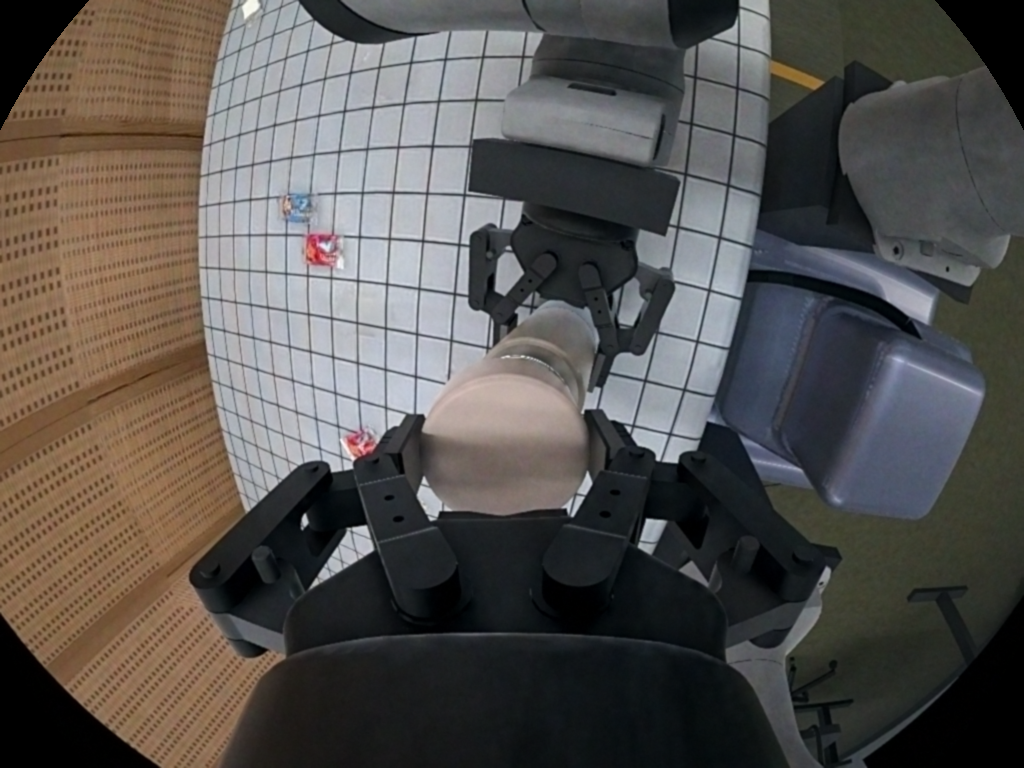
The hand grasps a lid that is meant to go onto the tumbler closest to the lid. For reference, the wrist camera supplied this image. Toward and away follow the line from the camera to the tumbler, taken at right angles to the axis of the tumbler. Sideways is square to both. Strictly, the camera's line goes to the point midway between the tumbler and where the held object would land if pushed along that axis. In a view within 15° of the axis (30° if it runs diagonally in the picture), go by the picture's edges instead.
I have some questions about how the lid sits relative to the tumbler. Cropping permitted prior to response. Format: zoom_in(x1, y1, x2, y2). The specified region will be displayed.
zoom_in(390, 240, 690, 540)
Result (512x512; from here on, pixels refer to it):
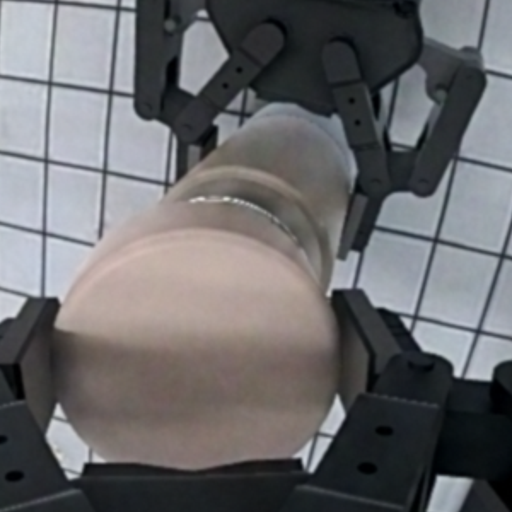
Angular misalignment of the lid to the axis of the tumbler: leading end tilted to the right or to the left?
left
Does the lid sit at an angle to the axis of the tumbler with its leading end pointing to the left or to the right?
left
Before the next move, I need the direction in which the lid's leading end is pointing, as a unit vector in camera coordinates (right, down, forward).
[-0.02, -0.30, 0.95]
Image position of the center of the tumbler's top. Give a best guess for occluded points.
(220, 285)
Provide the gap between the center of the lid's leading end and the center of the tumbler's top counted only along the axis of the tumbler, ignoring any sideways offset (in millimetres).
38.4
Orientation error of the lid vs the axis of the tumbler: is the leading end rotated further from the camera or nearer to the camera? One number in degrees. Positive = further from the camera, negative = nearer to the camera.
11
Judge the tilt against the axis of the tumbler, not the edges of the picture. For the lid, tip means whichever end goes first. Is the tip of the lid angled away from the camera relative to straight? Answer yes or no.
yes
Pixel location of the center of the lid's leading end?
(195, 326)
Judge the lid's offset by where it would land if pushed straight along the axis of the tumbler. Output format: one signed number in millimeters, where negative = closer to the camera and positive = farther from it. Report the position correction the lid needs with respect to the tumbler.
7.2
